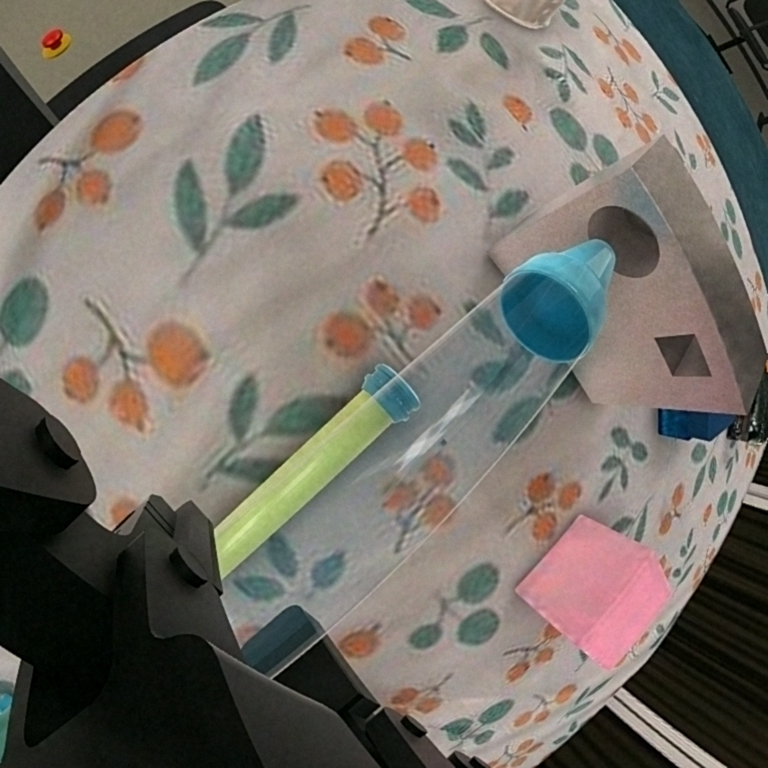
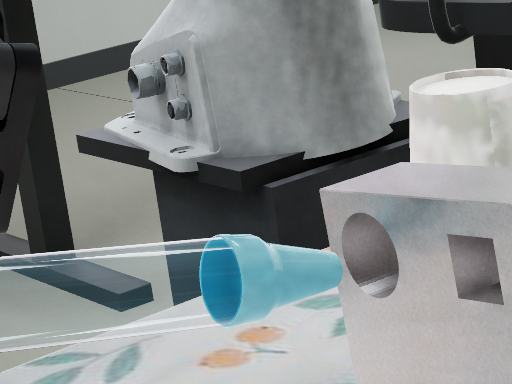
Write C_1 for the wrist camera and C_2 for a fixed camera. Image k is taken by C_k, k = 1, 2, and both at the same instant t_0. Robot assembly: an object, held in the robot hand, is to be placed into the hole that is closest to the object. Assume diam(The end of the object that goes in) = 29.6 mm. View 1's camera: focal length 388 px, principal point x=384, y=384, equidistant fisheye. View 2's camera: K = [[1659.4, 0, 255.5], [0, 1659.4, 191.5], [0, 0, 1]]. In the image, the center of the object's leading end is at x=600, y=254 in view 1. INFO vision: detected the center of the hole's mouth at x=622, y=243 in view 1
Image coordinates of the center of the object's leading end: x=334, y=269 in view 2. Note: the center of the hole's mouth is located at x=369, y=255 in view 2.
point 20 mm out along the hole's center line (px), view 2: x=325, y=271
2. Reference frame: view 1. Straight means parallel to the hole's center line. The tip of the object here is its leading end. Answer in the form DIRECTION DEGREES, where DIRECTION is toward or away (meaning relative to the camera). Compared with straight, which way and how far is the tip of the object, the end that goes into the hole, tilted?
away 12
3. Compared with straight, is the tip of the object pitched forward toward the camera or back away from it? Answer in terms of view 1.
The tip is pitched back away from the camera.
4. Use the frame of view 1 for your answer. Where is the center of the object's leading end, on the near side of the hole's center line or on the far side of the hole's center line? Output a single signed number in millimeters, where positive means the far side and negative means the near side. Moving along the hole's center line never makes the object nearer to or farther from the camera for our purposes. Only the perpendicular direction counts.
0.1
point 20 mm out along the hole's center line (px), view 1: x=599, y=270
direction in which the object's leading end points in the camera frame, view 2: [0.87, -0.07, 0.50]
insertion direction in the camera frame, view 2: [0.81, -0.26, 0.53]
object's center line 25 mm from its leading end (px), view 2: x=273, y=275
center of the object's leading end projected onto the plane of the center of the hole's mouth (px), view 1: x=615, y=236
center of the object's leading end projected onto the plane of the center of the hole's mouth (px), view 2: x=364, y=258
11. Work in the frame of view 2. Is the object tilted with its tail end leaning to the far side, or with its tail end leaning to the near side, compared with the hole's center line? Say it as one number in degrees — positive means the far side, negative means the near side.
1
